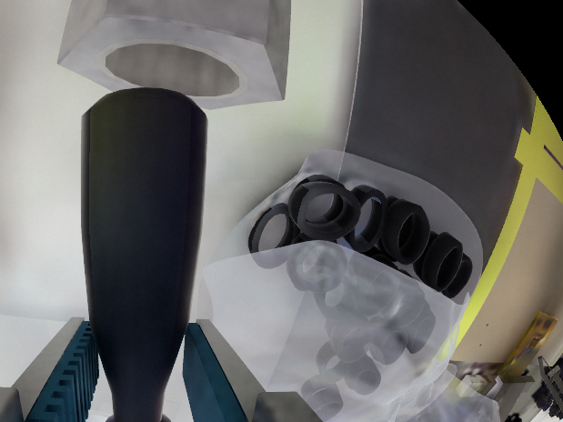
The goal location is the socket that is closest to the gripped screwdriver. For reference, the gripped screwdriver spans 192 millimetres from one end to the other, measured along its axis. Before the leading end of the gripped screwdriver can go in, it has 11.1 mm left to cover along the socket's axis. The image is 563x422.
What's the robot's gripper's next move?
Tilt the gripped screwdriver's rear end 7° to the left, pivoting on its leading end. Shift the gripped screwdriver 5.0 mm to the right and 6.0 mm further from the camera. Then slide it straight in.
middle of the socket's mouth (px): (173, 73)
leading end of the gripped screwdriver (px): (147, 101)
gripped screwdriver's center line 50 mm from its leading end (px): (143, 308)
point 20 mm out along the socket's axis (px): (162, 143)
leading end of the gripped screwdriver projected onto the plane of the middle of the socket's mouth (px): (154, 60)
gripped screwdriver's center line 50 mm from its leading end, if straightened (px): (119, 306)
